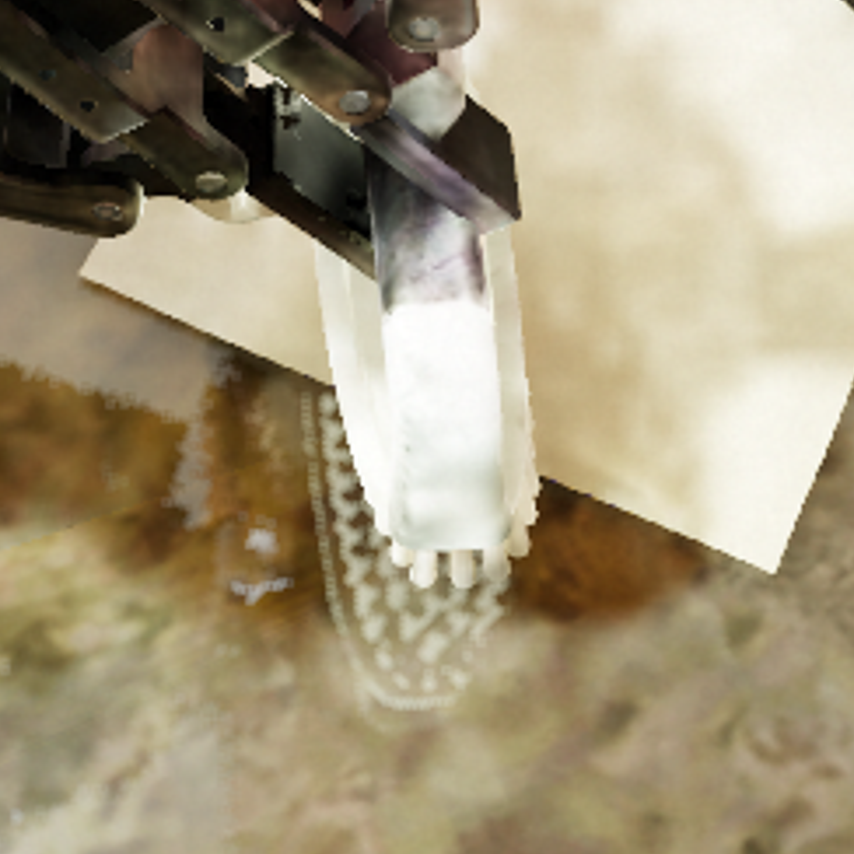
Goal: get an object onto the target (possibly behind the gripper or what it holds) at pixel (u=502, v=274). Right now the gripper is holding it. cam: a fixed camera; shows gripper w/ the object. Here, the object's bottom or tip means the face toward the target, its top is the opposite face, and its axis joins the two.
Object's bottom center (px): x=428, y=352
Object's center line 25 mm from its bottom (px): x=433, y=286
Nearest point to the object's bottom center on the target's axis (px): x=509, y=235
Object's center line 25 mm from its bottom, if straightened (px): x=436, y=287
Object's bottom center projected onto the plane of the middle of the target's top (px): x=423, y=388
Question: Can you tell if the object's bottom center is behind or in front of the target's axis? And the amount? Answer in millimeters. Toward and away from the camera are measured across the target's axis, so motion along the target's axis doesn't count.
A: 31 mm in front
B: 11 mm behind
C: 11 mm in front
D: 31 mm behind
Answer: A
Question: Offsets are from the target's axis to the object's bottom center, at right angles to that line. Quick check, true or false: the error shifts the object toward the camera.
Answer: True
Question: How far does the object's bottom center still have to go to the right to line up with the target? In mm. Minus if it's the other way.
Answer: +13
